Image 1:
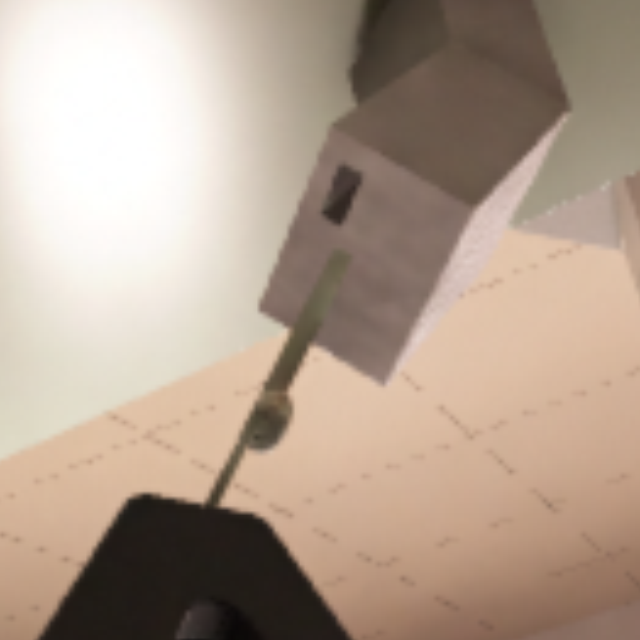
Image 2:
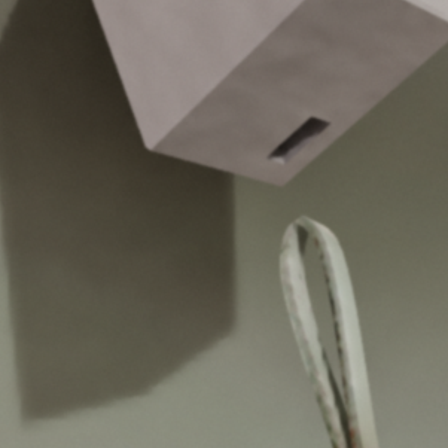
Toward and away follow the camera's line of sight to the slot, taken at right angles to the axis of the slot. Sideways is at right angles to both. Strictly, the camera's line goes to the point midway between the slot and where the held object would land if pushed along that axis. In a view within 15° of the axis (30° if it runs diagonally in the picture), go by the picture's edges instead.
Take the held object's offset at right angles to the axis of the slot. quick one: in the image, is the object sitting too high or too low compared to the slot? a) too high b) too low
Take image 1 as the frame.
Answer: b
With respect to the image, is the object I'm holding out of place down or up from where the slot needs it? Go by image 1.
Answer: down
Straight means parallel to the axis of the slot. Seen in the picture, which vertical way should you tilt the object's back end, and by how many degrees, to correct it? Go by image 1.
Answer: Up, 10°
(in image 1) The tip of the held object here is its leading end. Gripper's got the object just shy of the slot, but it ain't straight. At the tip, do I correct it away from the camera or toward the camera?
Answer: Toward
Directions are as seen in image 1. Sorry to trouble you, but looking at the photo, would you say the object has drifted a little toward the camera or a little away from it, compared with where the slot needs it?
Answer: toward
